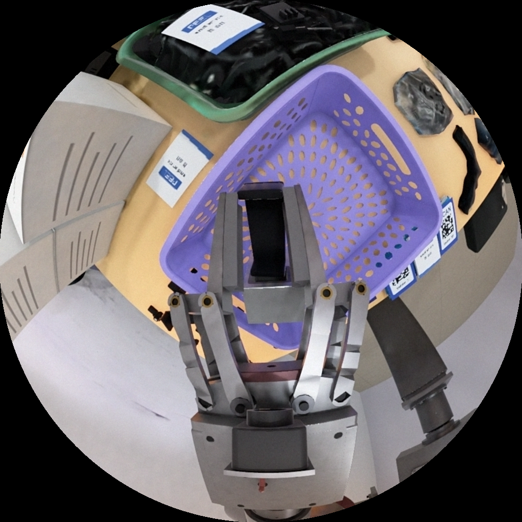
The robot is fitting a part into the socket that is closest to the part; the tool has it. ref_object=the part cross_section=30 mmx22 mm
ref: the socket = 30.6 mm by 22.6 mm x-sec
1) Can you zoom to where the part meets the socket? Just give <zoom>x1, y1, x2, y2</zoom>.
<zoom>200, 160, 350, 310</zoom>
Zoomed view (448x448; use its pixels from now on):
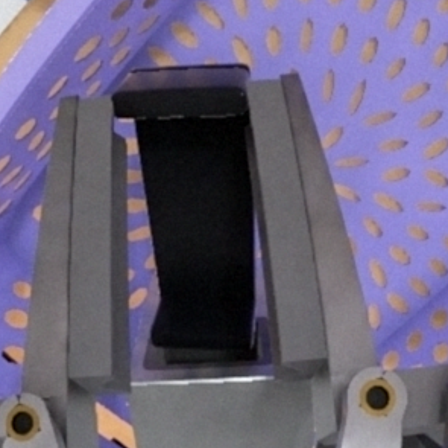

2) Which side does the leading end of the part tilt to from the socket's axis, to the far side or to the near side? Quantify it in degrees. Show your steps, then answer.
If it were straight, the part would be seen about 60° from end-on
It's seen about 48° from end-on
Its rear end leans 60 - 48 = 12° to the near side, so its leading end points to the far side
Answer: 12 degrees to the far side

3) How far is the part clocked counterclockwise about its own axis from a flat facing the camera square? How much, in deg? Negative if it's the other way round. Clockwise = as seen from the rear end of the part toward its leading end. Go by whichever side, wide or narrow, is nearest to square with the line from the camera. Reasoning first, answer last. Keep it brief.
Across its leading end, its midline runs from (157, 324) to (254, 328)
Square to the camera, that would run from (156, 330) to (254, 322)
So it's rolled about 10° clockwise
Answer: -10

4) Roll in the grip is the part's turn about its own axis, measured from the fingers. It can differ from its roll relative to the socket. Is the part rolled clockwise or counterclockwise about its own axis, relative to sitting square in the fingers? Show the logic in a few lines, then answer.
Across its leading end, its midline runs from (157, 324) to (254, 328)
Square in the fingers, that would run from (156, 330) to (254, 323)
So it's rolled about 9° clockwise
Answer: clockwise

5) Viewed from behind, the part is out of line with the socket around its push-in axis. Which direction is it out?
Clockwise

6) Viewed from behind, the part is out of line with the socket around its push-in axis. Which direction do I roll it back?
Counterclockwise

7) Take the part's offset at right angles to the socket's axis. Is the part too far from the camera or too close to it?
Too far from the camera, by 4.7 mm.

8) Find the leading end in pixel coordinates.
(205, 326)

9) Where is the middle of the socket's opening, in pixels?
(208, 341)

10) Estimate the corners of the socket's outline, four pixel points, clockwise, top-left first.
(161, 325), (257, 320), (263, 360), (154, 365)

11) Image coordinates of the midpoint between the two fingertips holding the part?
(182, 114)

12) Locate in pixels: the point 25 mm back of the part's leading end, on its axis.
(199, 258)

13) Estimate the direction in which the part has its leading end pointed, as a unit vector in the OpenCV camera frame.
[0.09, 0.77, 0.63]

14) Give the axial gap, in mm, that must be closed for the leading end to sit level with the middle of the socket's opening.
2.6 mm

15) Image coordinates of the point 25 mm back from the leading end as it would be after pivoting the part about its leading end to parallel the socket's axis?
(199, 249)

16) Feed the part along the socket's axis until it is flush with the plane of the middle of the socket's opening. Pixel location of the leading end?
(205, 333)
